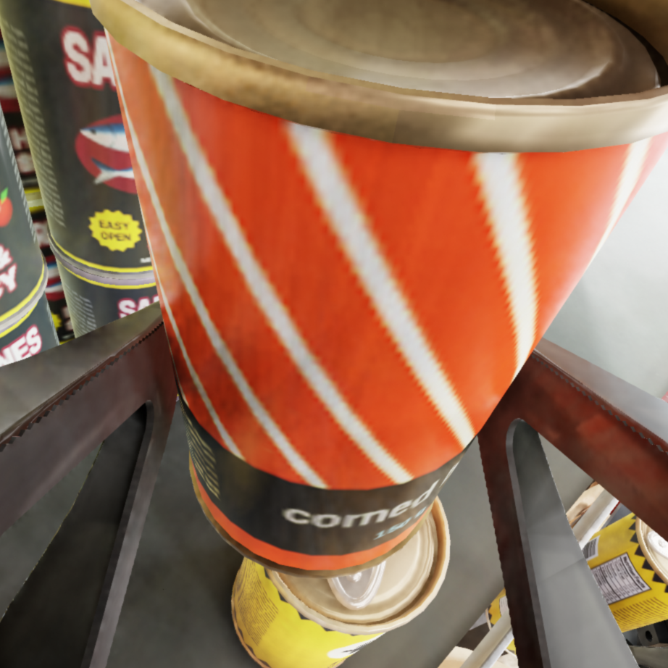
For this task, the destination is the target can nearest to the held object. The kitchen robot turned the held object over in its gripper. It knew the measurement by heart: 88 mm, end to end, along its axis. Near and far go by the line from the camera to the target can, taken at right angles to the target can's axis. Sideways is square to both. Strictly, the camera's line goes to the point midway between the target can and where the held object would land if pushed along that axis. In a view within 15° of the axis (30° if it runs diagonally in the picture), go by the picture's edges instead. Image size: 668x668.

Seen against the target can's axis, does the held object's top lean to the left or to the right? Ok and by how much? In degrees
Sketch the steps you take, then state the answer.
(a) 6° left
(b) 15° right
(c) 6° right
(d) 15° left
Bottom at (315, 450)
50 mm back along its center line: (347, 281)
If it were straight, that would be at (384, 286)
The difference has a component of 33.5 px to the left
At about 6.91 px/mm, that's 33.5 / 6.91 = 4.8 mm
Its top leans asin(4.8 / 50) = 6° that way, so its bottom points to the right
Answer: a

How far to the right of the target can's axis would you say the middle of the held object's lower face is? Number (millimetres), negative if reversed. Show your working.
Bottom at (315, 450), target can at (355, 520)
Gap along the axis ≈ 32.8 mm
Pushed straight on, it lands at (291, 507)
Its miss has a component of 62.6 px to the left
Scale that way ≈ 3.79 px/mm
Offset = 62.6 / 3.79 = 16.5 mm
Answer: -16.5
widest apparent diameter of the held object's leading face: 248 px
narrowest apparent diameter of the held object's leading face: 223 px
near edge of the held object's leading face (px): (247, 559)
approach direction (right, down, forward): [-0.20, 0.62, 0.76]
